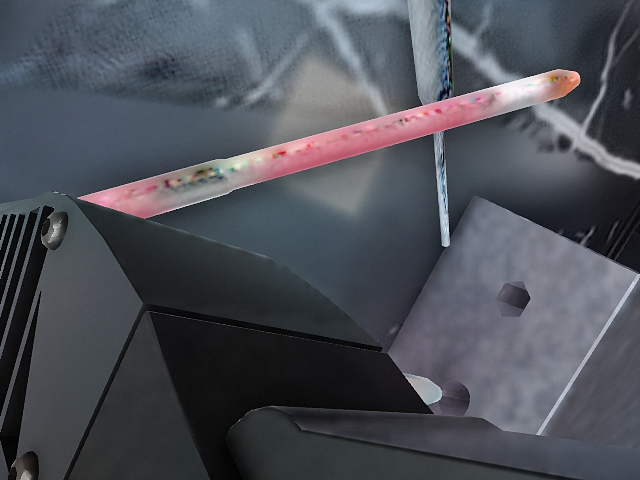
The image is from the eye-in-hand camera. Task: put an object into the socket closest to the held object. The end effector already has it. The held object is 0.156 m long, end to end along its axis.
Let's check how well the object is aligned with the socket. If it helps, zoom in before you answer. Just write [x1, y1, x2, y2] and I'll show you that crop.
[400, 330, 500, 430]
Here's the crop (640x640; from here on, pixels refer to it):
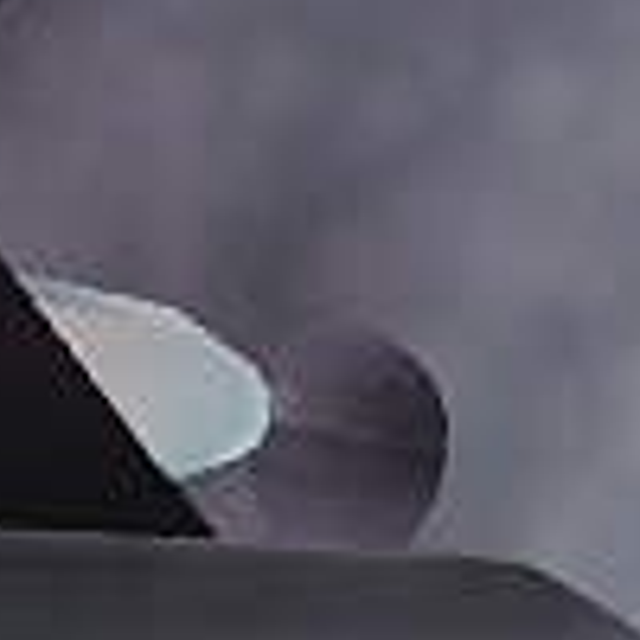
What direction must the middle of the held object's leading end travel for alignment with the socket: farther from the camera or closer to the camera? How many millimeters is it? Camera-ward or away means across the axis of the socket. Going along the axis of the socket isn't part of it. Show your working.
Leading end at (233, 408), socket at (345, 440)
Gap along the axis ≈ 4.5 mm
Pushed straight in, it lands at (304, 422)
Its miss has a component of 42.5 px farther from the camera
Scale that way ≈ 17.91 px/mm
Offset = 42.5 / 17.91 = 2.4 mm
So: closer, 2.4 mm
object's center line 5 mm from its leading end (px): (154, 392)
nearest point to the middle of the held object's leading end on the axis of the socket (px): (273, 426)
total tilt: 2°
